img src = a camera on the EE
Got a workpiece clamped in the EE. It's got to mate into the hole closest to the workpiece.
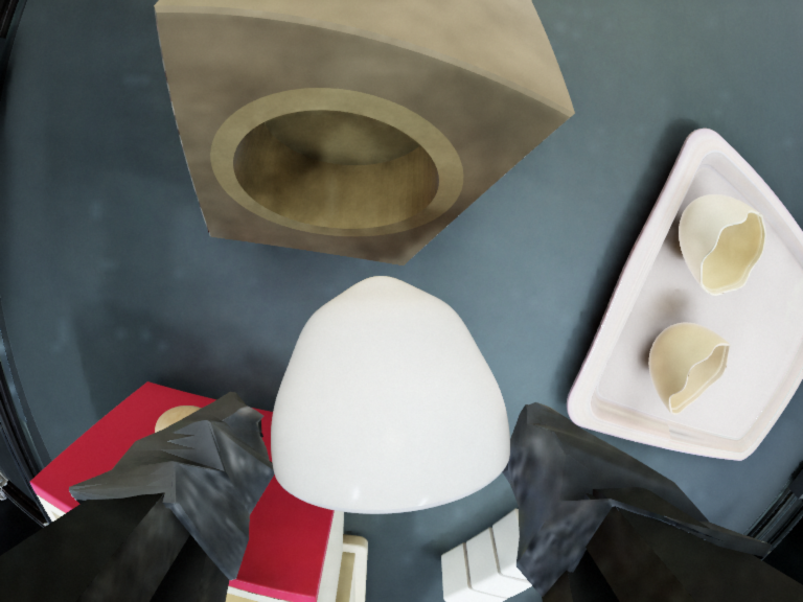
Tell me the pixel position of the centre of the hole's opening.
x=334, y=182
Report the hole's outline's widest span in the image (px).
206 px
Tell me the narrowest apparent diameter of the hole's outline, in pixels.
116 px
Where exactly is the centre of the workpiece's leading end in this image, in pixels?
x=378, y=276
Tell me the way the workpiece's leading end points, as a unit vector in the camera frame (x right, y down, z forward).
[-0.07, -0.99, 0.10]
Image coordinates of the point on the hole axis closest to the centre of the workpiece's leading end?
x=321, y=277
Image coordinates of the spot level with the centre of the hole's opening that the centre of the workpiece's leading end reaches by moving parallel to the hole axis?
x=385, y=178
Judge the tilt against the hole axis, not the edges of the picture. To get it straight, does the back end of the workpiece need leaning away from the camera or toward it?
Toward the camera
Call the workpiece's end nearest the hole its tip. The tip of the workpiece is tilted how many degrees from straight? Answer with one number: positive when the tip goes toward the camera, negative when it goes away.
+8°
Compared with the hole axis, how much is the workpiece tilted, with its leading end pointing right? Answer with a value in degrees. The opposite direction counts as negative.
-8
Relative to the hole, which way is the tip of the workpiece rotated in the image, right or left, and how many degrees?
Left, 8 degrees
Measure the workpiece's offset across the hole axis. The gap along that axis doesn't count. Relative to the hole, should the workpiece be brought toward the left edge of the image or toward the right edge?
It should be brought toward the left edge.
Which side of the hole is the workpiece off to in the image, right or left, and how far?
Right, 9.6 mm
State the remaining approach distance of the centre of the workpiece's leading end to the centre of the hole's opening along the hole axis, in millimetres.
19.3 mm
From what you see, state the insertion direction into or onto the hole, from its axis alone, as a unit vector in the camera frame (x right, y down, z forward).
[0.04, -0.96, 0.26]
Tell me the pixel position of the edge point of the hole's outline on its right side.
x=436, y=194
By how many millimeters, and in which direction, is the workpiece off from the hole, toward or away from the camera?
3.2 mm toward the camera
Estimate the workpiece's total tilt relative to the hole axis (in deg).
12 deg
